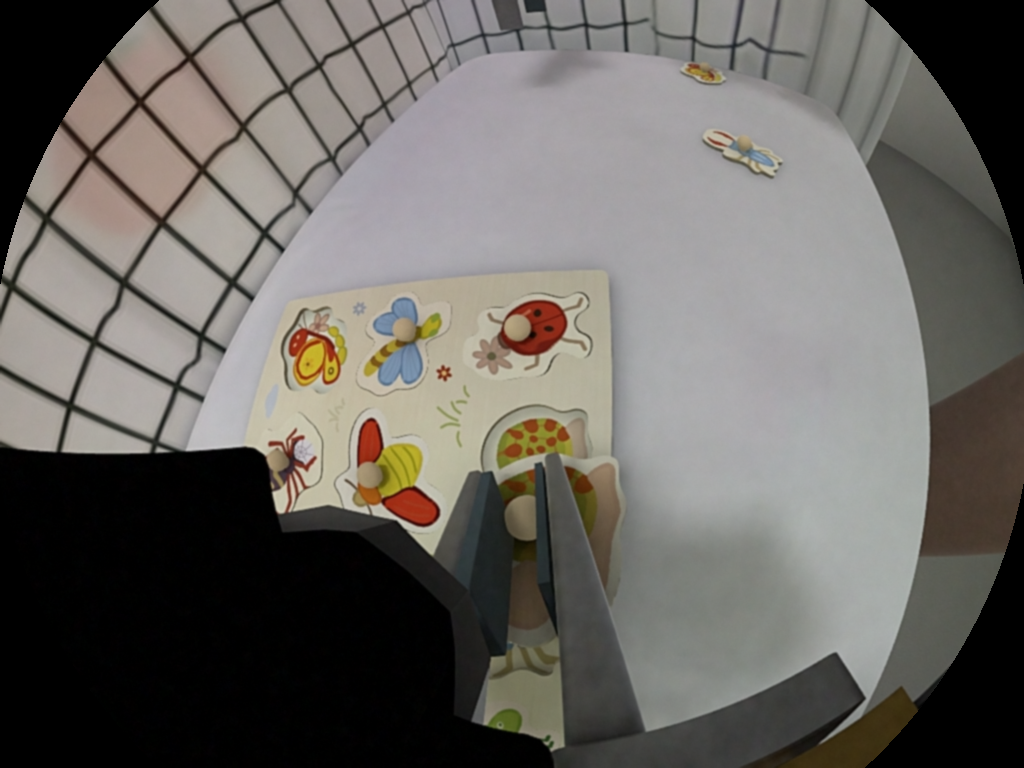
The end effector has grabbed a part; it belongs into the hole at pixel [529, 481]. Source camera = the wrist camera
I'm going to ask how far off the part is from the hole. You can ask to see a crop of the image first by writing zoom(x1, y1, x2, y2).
zoom(320, 378, 710, 768)
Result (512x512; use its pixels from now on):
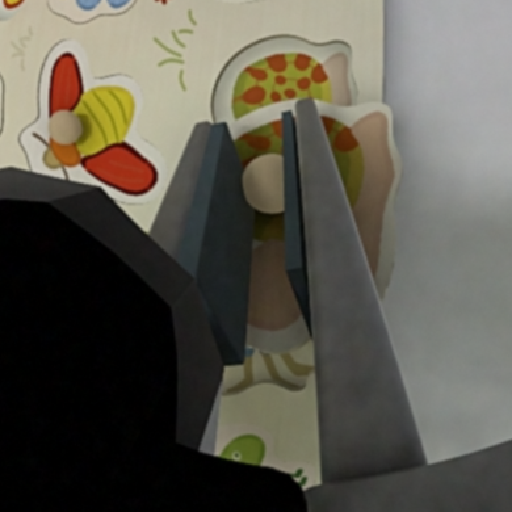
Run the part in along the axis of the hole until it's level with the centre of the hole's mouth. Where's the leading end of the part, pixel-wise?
(301, 215)
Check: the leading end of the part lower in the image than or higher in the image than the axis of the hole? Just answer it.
Lower
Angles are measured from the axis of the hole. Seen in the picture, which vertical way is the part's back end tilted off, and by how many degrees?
Up, 28°
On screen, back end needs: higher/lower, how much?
Lower, 28°
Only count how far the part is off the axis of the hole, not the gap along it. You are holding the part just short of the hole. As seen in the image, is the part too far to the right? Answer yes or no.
Yes
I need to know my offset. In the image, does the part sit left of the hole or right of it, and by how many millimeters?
Right of it, 8.3 mm
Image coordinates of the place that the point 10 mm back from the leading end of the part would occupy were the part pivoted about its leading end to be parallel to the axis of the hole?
(271, 236)
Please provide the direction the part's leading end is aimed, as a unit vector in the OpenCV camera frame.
[0.26, 0.74, 0.62]
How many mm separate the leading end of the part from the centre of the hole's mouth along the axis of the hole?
Can't tell exactly when looking along the axis: roughly 39 to 56 mm. A look from the side would settle it.
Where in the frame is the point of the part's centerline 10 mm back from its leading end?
(268, 213)
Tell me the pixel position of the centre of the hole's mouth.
(274, 136)
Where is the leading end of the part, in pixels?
(279, 231)
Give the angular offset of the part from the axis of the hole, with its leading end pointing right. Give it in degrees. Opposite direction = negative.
5
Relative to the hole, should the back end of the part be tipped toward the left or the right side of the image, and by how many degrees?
Toward the right side, 5 degrees
